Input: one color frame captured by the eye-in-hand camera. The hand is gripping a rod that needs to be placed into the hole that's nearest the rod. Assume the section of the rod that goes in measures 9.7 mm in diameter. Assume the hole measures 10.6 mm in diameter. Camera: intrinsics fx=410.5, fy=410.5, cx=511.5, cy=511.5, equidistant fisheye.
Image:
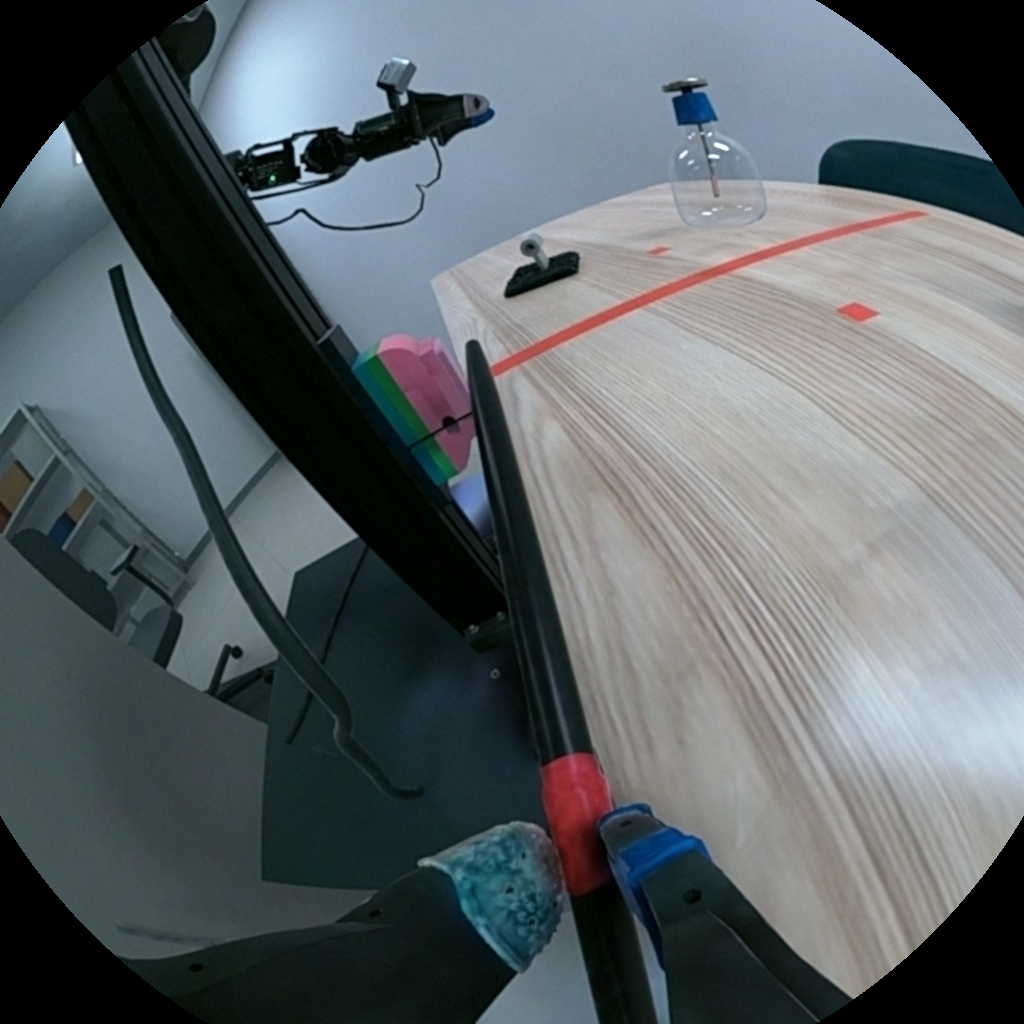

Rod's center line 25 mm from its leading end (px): (478, 369)
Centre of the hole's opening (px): (529, 248)
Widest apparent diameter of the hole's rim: 11 px
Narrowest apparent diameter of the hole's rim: 10 px
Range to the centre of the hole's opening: 42.9 cm
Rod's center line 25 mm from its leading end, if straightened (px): (458, 369)

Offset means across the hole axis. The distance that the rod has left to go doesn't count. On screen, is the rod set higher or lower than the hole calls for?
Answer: higher

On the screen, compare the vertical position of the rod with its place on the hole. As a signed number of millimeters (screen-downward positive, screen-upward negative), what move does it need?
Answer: +6 mm

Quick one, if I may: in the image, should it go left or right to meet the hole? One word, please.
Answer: left

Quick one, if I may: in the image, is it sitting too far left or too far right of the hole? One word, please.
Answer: right
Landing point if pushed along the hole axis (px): (534, 242)
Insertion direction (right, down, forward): [0.17, -0.75, 0.64]

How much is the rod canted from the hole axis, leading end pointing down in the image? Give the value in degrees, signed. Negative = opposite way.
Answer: -1.2

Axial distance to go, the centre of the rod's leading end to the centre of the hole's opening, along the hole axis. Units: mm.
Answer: Hard to tell when looking along the axis: roughly 211 to 255 mm. A look from the side would help.
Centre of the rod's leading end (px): (472, 343)
